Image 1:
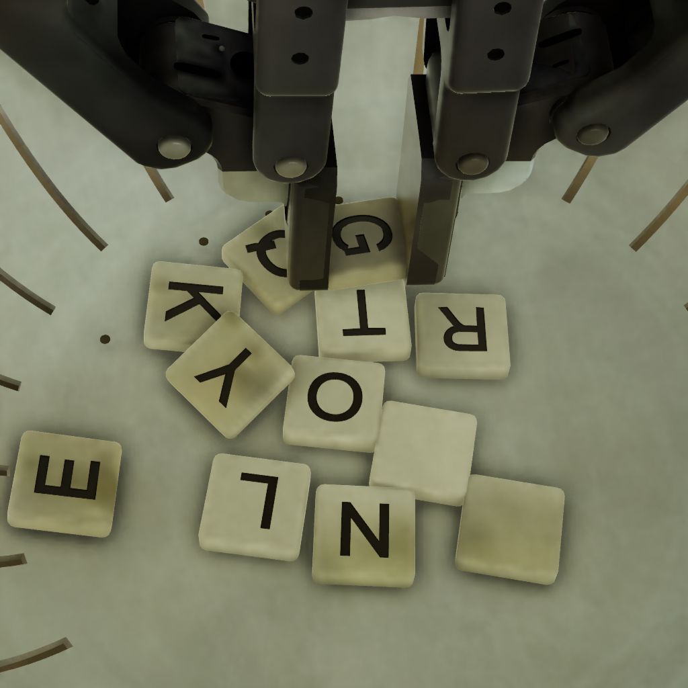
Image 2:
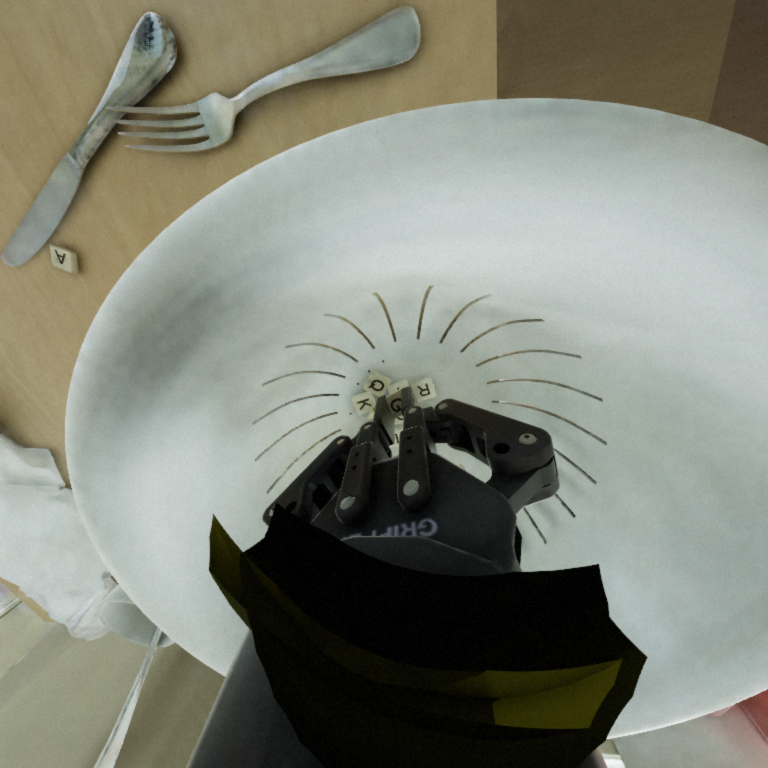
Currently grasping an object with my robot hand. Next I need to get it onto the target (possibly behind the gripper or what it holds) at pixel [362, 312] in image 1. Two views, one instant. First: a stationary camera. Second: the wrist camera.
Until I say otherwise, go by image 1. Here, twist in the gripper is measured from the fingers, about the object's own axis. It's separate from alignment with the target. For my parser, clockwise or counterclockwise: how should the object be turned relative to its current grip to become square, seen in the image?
clockwise

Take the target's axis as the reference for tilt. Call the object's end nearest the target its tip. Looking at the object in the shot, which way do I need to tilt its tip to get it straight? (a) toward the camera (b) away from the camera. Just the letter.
b

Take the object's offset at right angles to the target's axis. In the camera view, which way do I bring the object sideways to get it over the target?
To the right

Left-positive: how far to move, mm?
-1.5 mm

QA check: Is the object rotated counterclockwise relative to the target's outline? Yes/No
Yes

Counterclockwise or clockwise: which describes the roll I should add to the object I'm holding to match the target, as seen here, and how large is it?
Clockwise, 10°.

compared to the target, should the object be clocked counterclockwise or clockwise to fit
clockwise
